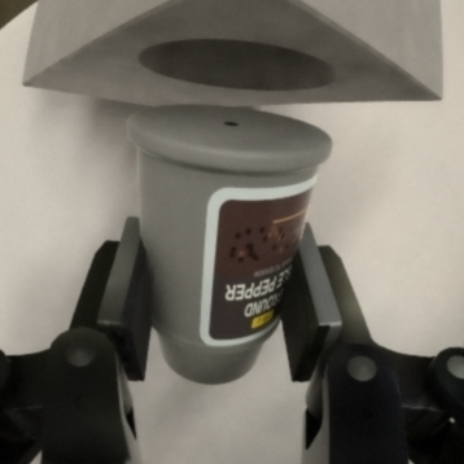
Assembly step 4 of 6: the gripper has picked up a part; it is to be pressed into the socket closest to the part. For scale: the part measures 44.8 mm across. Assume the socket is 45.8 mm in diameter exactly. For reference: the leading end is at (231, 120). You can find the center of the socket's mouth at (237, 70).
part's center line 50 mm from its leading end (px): (211, 301)
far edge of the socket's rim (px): (235, 88)
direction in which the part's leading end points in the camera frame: [0.13, -0.95, -0.28]
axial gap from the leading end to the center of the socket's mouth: 11.9 mm
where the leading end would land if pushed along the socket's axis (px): (236, 67)
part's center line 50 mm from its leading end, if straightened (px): (214, 334)
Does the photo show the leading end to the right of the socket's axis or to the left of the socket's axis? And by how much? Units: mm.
left, 0.2 mm
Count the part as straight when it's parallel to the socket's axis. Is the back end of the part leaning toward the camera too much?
No
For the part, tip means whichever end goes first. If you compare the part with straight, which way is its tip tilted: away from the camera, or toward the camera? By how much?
Toward the camera, 18 degrees
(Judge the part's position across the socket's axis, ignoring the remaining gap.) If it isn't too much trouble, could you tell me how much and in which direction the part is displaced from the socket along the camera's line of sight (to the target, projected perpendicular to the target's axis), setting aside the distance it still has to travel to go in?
3.0 mm toward the camera
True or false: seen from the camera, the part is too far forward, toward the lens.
True
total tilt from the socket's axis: 18°
